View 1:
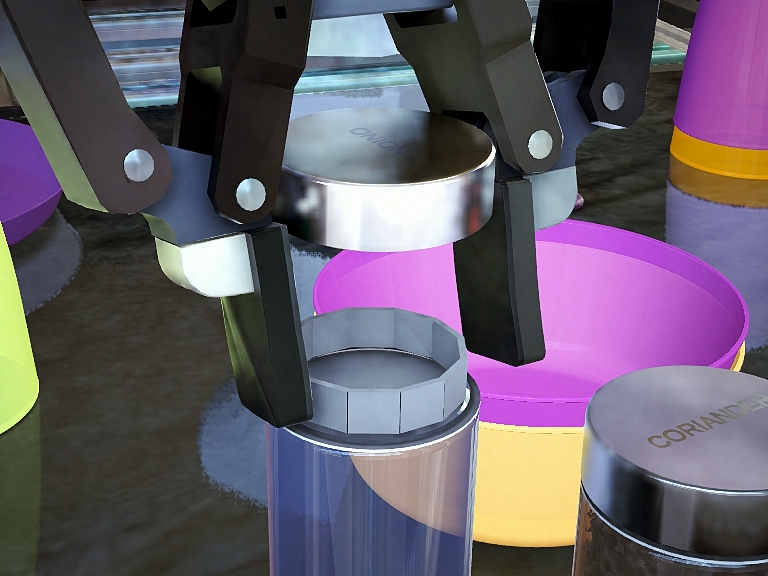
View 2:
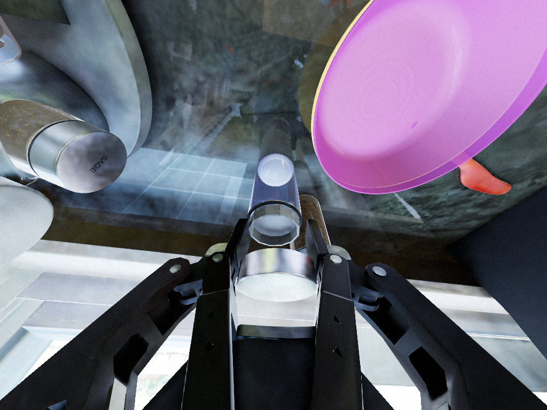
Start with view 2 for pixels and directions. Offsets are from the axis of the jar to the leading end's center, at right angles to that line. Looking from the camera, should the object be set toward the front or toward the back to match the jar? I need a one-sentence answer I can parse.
It should be set toward the back.
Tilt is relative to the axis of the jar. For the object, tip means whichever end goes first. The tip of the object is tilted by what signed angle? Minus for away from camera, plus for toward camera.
+2°
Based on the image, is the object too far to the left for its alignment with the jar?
No
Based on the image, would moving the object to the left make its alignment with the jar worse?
No
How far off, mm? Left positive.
-2.2 mm
